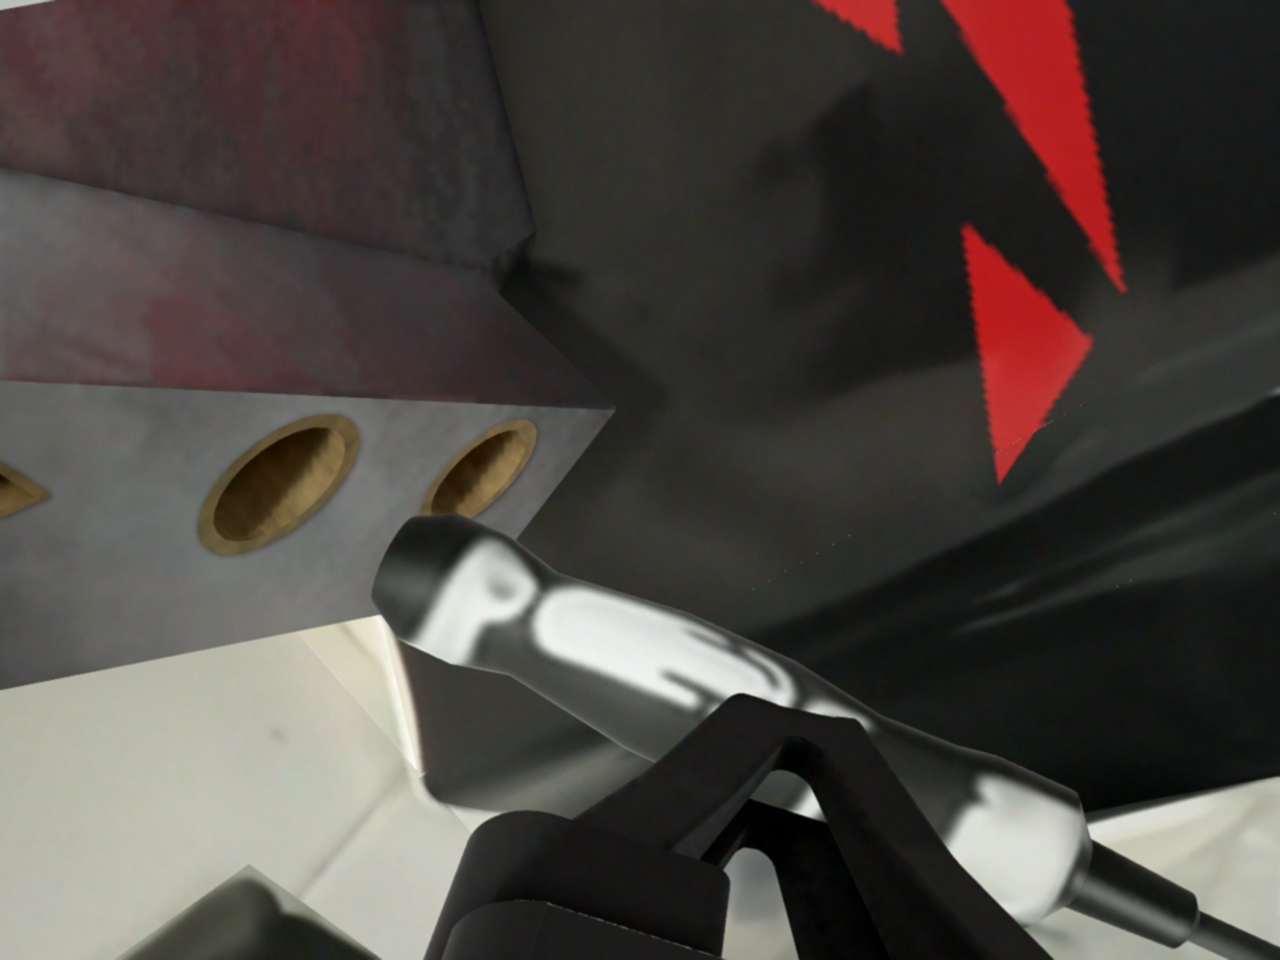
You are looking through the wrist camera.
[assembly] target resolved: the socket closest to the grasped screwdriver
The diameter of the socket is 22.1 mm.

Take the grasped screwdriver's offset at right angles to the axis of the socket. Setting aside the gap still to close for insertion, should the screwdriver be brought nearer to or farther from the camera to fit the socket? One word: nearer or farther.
nearer
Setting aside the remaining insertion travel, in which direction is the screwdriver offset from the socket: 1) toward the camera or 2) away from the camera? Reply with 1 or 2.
2
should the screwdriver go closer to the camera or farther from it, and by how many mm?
closer to the camera, 5.1 mm
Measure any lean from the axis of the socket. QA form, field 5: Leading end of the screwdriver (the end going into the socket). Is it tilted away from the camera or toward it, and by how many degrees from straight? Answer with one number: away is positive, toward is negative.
-7°
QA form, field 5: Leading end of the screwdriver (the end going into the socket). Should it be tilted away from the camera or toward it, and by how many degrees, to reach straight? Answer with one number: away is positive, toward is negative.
7°
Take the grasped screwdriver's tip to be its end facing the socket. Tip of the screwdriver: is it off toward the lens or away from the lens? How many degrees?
Toward the lens, 7°
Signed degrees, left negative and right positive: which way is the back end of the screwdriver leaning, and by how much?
+22°
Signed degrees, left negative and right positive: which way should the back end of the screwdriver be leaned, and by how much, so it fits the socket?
-22°
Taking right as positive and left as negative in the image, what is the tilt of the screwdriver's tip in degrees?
-22°
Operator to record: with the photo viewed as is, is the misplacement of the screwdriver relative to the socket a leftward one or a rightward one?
Rightward
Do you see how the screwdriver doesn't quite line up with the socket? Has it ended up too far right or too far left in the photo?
It's ended up too far right.
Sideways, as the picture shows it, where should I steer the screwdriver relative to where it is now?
Further left
